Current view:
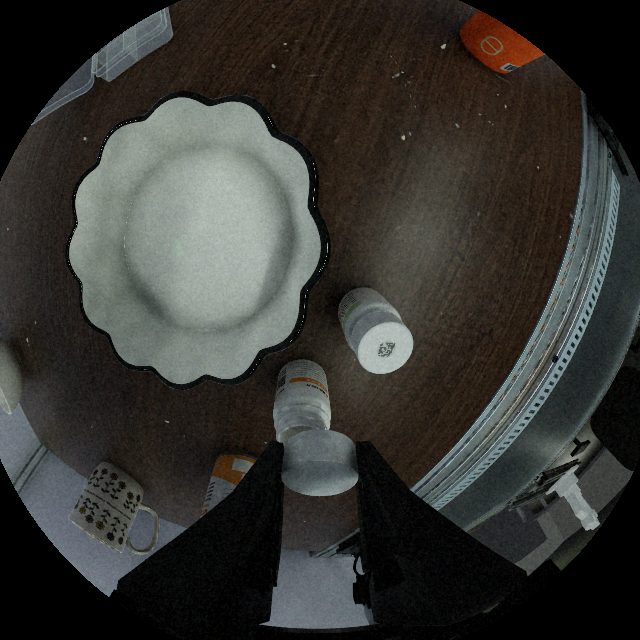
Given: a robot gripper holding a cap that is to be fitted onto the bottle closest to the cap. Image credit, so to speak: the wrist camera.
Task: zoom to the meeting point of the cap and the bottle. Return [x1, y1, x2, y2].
[220, 330, 380, 490]
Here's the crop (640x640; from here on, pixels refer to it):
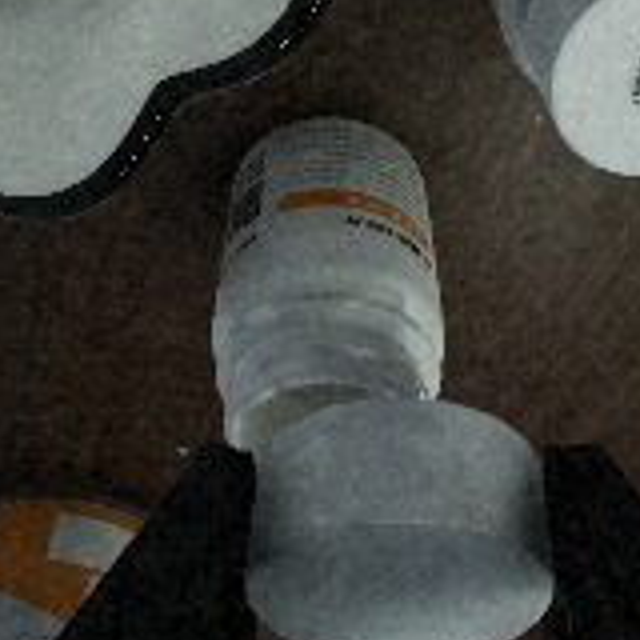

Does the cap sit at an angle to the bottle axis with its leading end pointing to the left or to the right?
Right

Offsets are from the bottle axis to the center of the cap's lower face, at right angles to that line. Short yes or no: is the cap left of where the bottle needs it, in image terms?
No

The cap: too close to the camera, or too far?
Too close

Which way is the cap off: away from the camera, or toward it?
toward

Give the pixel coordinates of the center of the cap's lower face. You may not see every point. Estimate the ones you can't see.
(399, 485)

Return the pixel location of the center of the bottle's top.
(328, 442)

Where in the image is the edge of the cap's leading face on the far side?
(398, 557)

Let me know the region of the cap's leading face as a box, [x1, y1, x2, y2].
[257, 395, 541, 557]

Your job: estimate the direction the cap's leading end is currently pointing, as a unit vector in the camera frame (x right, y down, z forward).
[0.00, -0.38, 0.93]

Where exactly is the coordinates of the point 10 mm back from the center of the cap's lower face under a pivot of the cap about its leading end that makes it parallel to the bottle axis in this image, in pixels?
(405, 563)

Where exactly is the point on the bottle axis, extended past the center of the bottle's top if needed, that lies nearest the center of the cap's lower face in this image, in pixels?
(328, 551)

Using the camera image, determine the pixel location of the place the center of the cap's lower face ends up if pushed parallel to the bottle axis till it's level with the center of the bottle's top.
(391, 373)
